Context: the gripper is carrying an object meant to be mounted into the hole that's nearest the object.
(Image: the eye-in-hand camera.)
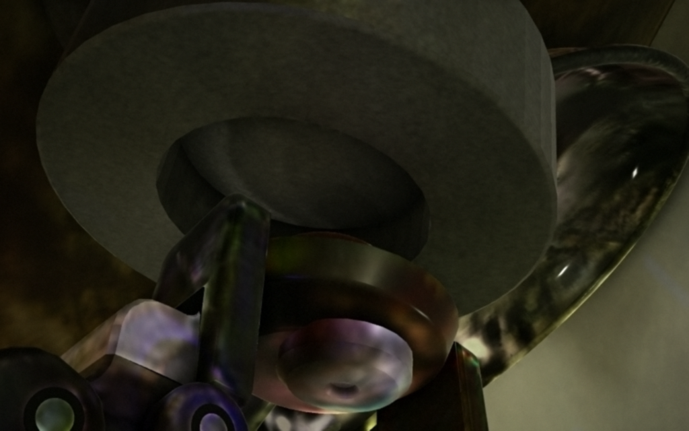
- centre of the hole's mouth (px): (292,213)

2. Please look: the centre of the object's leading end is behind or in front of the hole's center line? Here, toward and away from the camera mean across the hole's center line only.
behind

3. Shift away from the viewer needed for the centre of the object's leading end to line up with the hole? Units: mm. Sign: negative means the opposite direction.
-4.0
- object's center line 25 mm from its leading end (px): (314,389)
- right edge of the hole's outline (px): (427,241)

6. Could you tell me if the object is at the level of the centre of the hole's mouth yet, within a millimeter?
no

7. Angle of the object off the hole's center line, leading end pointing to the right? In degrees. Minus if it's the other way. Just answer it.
-2.8
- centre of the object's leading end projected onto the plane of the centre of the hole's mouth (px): (335,234)
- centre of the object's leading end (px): (329,267)
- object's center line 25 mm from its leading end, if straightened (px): (305,391)

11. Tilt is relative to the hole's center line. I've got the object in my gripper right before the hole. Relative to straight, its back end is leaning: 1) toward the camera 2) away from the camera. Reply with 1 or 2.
1
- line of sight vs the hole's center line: 55.1°
